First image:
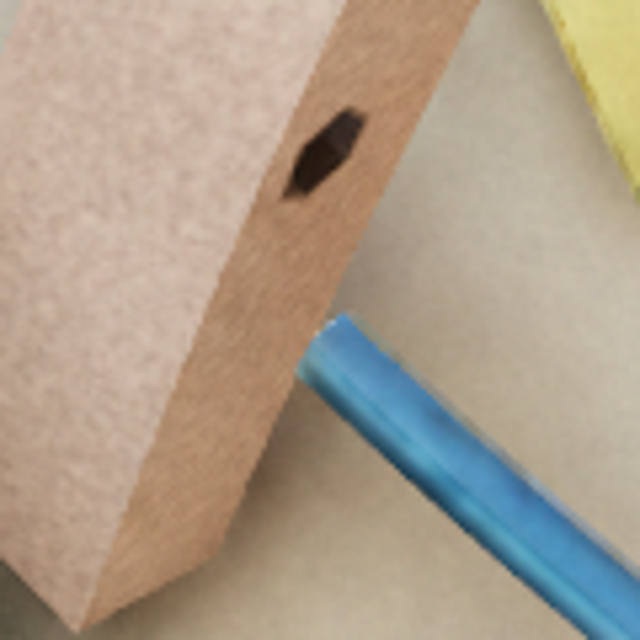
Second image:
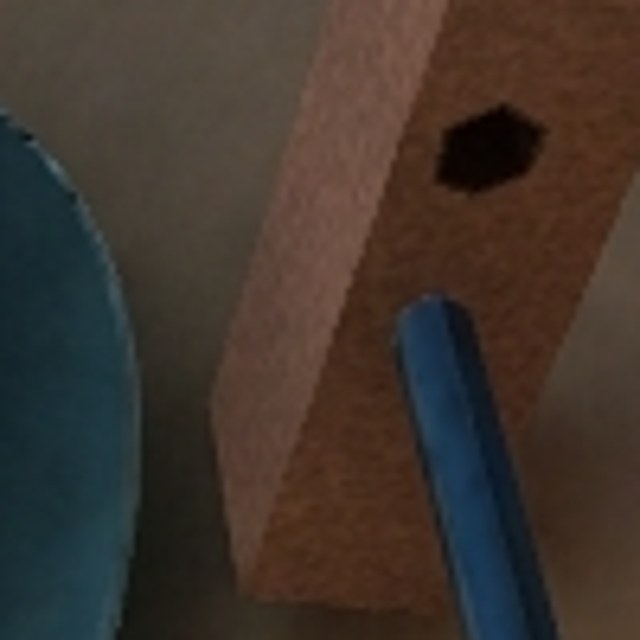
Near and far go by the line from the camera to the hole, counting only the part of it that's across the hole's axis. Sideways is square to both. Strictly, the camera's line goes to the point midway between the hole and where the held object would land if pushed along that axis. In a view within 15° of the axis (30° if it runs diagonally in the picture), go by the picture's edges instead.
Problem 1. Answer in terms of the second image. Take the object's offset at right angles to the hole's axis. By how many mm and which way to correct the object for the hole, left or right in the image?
9.1 mm right

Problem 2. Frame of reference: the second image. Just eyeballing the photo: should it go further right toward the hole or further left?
It should go further right.

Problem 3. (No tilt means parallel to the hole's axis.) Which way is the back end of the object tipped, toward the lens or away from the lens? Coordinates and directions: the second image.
Away from the lens

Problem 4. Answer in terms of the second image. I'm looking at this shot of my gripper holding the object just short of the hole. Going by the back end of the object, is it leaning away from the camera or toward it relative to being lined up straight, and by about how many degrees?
Away from the camera, 7°

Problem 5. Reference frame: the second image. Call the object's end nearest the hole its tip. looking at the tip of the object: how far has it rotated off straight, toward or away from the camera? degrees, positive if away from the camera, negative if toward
-7°

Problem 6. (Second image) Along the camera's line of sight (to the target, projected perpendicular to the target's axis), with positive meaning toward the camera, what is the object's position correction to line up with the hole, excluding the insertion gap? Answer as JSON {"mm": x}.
{"mm": 9.0}

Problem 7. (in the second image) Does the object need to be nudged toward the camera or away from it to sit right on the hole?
Toward it

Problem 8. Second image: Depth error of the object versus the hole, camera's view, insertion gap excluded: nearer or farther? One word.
farther
